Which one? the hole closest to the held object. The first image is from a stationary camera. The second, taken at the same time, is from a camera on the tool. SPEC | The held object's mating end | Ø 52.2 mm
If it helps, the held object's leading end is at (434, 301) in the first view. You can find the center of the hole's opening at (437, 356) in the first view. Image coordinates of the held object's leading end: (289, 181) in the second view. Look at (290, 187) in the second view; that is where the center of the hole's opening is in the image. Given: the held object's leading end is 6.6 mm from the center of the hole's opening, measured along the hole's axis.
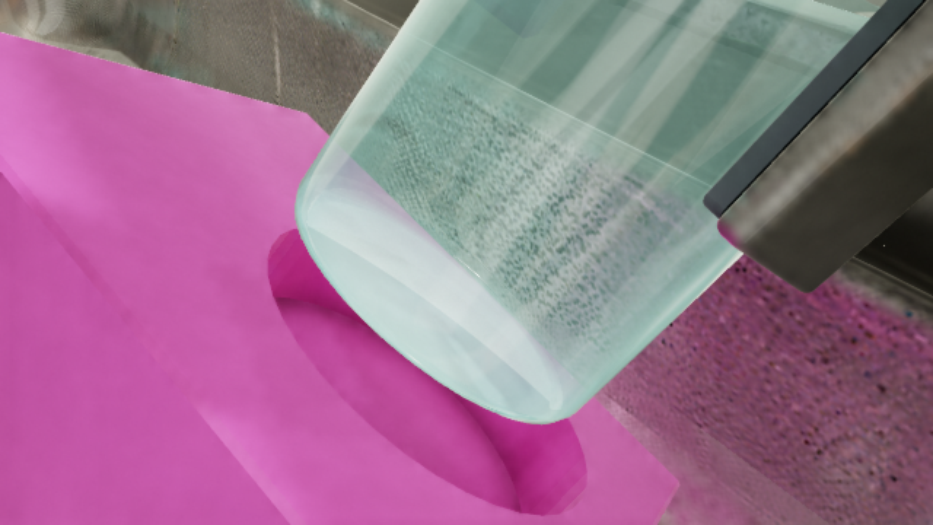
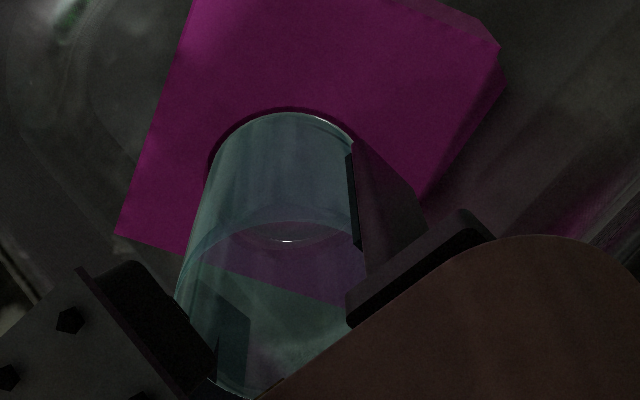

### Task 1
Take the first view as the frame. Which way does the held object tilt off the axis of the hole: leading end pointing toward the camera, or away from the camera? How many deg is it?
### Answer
1 degree toward

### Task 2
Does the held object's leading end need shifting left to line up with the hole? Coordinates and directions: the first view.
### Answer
No
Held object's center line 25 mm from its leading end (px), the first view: (544, 169)
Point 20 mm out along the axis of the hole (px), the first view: (522, 256)
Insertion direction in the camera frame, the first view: [-0.62, 0.74, 0.27]
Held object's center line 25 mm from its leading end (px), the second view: (289, 221)
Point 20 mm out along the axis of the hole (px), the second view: (289, 217)
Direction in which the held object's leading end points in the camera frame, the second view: [-0.04, -0.49, 0.87]
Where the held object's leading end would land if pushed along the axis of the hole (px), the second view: (289, 172)
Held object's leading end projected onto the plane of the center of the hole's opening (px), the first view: (407, 334)

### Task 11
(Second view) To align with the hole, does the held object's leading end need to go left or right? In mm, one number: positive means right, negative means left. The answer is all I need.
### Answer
0.3
